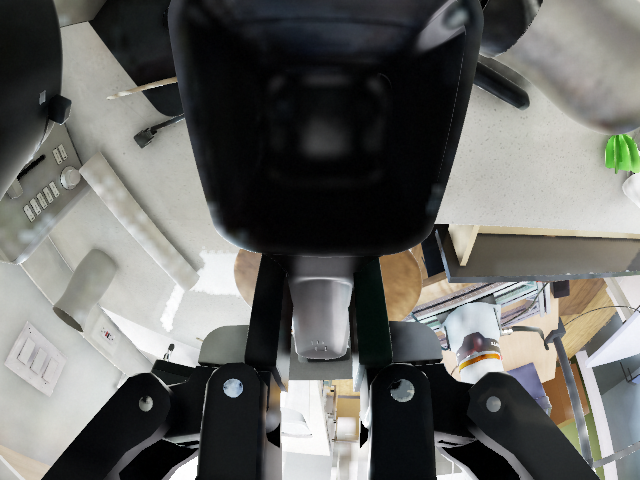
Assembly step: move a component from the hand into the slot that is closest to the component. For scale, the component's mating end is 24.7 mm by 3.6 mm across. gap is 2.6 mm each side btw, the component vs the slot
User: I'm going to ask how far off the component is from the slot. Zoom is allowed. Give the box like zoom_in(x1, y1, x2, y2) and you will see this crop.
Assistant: zoom_in(150, 220, 410, 480)
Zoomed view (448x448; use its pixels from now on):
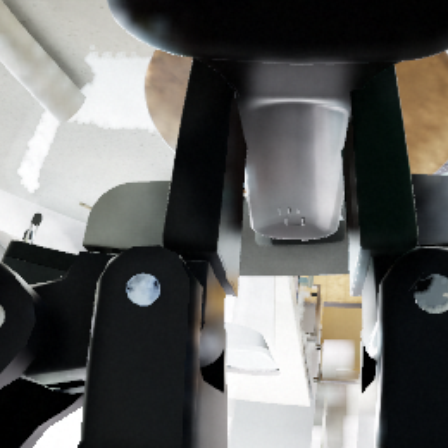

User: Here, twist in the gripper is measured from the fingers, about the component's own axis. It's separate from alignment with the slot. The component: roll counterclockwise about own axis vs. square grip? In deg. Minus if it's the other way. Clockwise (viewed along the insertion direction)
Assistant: -0.9
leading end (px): (294, 234)
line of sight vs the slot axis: 16.6 degrees
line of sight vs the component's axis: 13.8 degrees

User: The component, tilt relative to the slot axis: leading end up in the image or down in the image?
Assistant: down

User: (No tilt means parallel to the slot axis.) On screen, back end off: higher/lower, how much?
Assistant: Higher, 13.9°

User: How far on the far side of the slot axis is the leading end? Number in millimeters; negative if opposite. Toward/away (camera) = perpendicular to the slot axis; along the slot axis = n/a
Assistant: -1
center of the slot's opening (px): (298, 231)
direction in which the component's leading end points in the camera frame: [-0.01, 0.59, 0.81]
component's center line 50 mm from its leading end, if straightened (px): (227, 222)

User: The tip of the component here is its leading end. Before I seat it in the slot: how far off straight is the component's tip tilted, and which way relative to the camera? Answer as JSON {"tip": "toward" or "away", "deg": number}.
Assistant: {"tip": "away", "deg": 15.1}

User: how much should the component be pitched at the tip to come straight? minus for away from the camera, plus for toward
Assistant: +15.1°
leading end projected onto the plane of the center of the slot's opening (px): (300, 235)
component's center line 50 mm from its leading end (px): (296, 180)
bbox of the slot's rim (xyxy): [254, 215, 345, 246]
